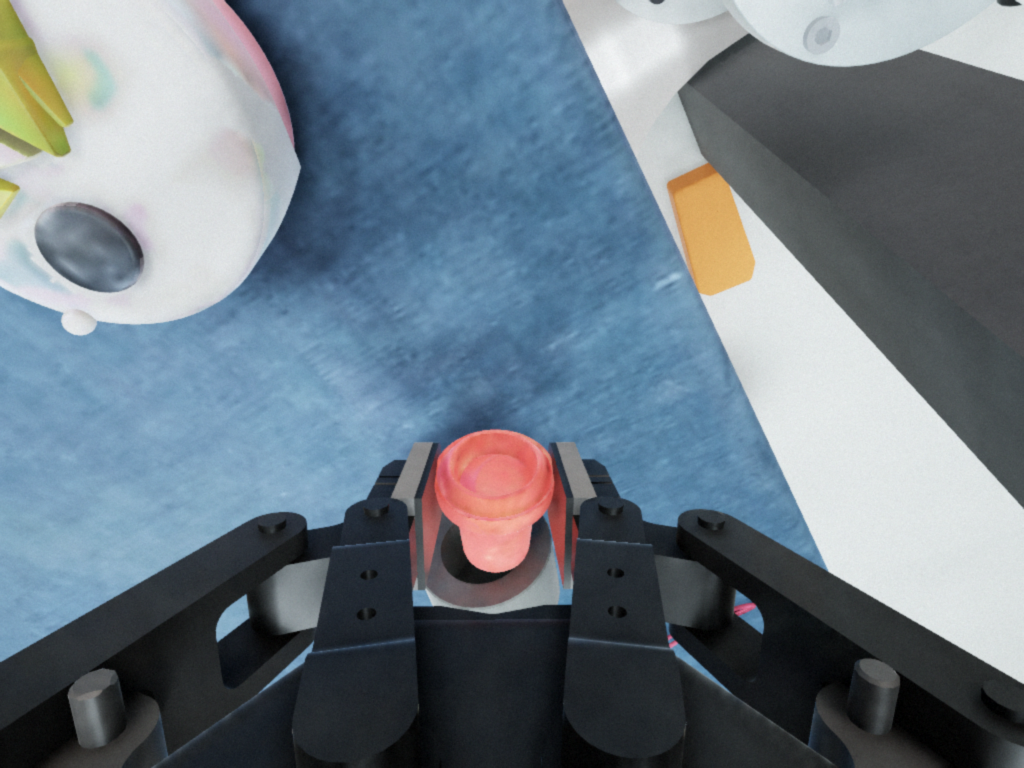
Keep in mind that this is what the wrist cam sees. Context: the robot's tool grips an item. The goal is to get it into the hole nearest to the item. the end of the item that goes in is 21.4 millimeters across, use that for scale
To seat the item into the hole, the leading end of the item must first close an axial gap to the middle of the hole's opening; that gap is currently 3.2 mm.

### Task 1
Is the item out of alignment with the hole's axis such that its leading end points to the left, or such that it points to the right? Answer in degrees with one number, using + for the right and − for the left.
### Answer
-8
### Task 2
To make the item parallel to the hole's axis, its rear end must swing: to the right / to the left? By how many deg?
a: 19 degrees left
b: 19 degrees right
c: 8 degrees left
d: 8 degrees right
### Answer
c
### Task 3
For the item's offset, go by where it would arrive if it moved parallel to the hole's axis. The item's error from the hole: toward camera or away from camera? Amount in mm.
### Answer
Toward camera, 4 mm.
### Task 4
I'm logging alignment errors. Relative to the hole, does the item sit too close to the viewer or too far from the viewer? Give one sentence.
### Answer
It sits too close to the viewer.
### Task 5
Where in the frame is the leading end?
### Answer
(496, 546)
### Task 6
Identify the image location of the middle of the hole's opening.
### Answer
(483, 544)
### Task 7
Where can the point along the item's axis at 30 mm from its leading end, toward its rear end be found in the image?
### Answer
(494, 477)
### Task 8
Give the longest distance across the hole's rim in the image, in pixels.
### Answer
87 px
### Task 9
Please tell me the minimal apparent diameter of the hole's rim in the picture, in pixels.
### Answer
71 px
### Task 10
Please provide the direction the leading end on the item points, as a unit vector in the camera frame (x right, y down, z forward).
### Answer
[0.00, 0.78, 0.63]
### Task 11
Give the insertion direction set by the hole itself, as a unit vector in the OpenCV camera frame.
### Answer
[0.15, 0.76, 0.63]
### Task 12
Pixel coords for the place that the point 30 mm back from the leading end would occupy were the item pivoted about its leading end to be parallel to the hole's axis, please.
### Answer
(477, 478)
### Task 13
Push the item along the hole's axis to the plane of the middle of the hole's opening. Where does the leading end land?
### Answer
(498, 553)
